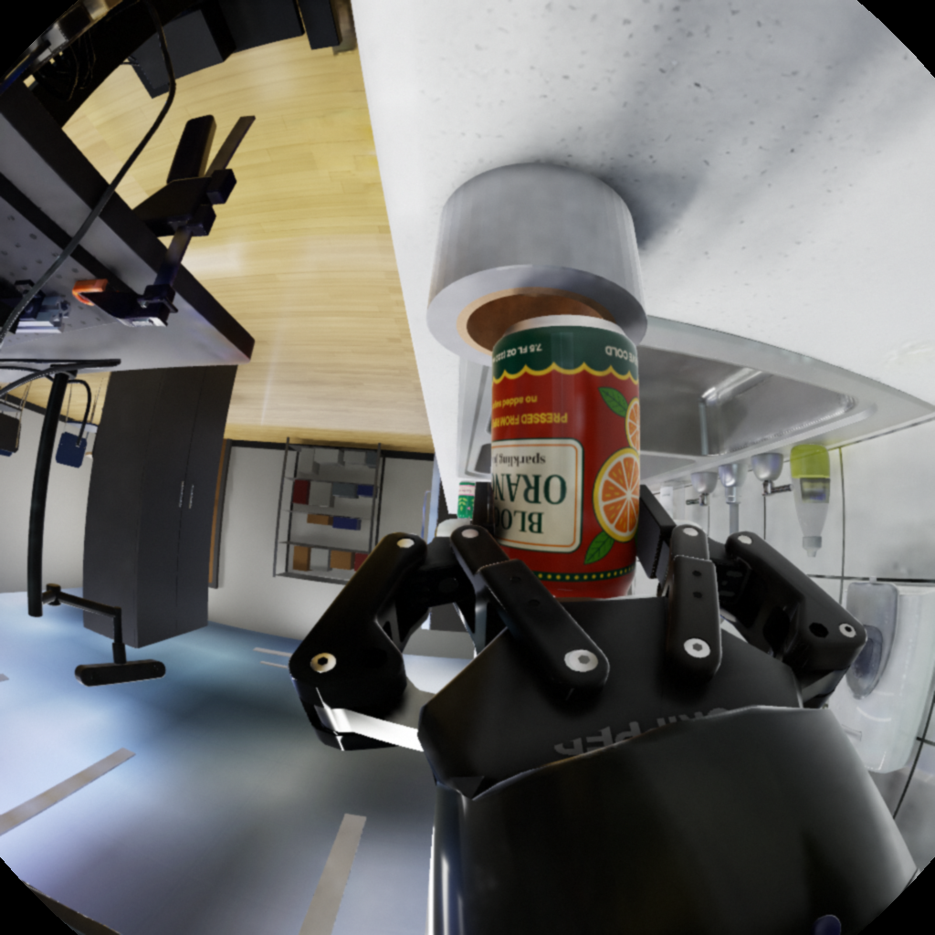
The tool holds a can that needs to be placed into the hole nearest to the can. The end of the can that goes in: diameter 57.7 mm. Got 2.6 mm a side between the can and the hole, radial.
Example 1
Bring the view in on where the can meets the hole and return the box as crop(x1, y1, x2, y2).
crop(280, 160, 860, 740)
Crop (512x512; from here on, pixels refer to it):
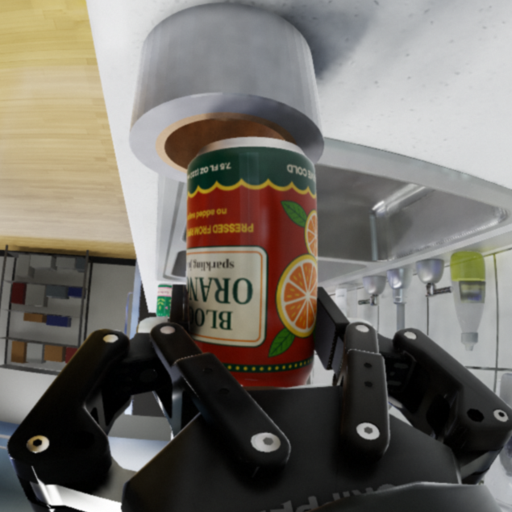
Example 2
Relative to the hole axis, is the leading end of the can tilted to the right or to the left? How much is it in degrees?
1° left
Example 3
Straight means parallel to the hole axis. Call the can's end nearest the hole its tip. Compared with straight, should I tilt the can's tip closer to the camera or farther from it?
Farther from the camera.
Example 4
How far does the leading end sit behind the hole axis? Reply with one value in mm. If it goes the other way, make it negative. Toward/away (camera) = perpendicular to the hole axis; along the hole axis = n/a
-17.1
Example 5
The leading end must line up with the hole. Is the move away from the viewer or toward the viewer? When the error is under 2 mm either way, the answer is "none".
Away
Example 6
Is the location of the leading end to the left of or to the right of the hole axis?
Right
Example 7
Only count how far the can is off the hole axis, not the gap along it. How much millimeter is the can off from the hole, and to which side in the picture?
11.6 mm to the right
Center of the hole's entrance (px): x=226, y=151
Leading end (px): x=250, y=154
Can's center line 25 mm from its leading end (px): x=251, y=208
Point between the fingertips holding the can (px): x=246, y=300
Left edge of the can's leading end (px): x=196, y=155
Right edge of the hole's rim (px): x=287, y=153
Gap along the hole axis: 10.4 mm
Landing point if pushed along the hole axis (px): x=250, y=135
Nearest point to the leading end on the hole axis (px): x=226, y=170
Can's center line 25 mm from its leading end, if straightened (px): x=250, y=205
